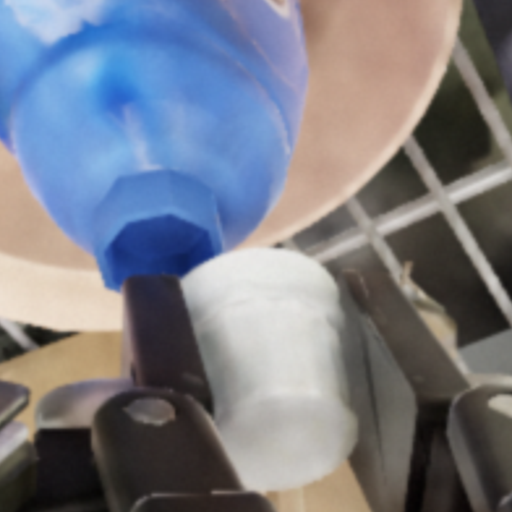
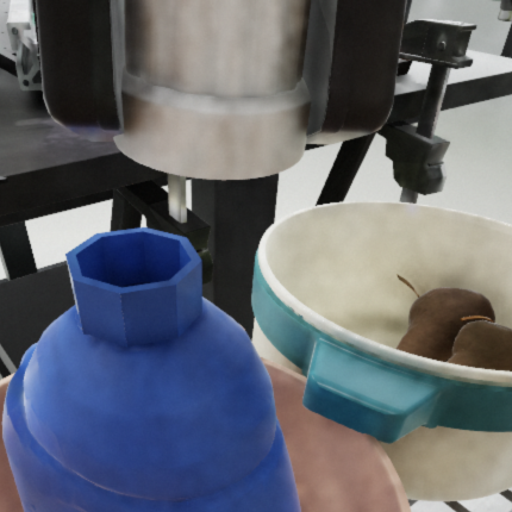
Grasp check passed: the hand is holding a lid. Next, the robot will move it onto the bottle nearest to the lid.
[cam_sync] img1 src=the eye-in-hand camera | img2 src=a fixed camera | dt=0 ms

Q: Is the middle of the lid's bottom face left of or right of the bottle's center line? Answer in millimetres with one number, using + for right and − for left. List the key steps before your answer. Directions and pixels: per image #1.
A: Leading end at [248, 311], bottle at [160, 257]
Gap along the axis ≈ 14.0 mm
Pushed straight on, it lands at [237, 243]
Its miss has a component of 78.4 px right
Scale that way ≈ 6.94 px/mm
Offset = 78.4 / 6.94 = 11.3 mm
=> +11.3

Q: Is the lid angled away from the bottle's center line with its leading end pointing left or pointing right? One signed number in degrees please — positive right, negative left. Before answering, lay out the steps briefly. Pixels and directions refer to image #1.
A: Leading end at [248, 311]
20 mm back along its center line: [275, 426]
If it were straight, that would be at [265, 424]
The difference has a component of 9.6 px right
At about 8.12 px/mm, that's 9.6 / 8.12 = 1.2 mm
Its tail end leans asin(1.2 / 20) = 3° that way, so its leading end points left
=> -3

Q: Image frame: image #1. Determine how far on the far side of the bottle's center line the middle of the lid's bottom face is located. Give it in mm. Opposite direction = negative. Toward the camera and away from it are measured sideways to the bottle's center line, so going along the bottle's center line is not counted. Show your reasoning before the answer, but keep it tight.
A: Image #1: leading end at [248, 311], bottle at [160, 257]
Image #2: leading end at [209, 142], bottle at [133, 256]
Let g be the gap along the axis, d the offset away from image #1's camera, and s the offset to the right in image #1
s ≈ 11.3 mm
In image #1 it looks 8.4 mm out along the axis: 0.67 g + 0.74 d - 0.03 s = 8.4
In image #2 it looks 13.1 mm out along the axis: 0.89 g - 0.46 d + 0.03 s = 13.1
Solving: g = 13.9 mm, d = -0.8 mm
=> -0.8

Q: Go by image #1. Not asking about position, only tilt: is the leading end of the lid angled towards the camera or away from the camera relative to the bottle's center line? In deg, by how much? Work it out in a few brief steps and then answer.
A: If it were straight, the lid would be seen about 45° from end-on
It's seen about 47° from end-on
Its tail end leans 47 - 45 = 2° away from the camera, so its leading end points towards the camera
=> towards, 2°
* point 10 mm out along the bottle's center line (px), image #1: [164, 305]
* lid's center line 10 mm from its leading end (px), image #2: [215, 47]
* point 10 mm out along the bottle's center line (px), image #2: [125, 184]
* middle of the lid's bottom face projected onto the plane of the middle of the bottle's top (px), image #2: [209, 246]
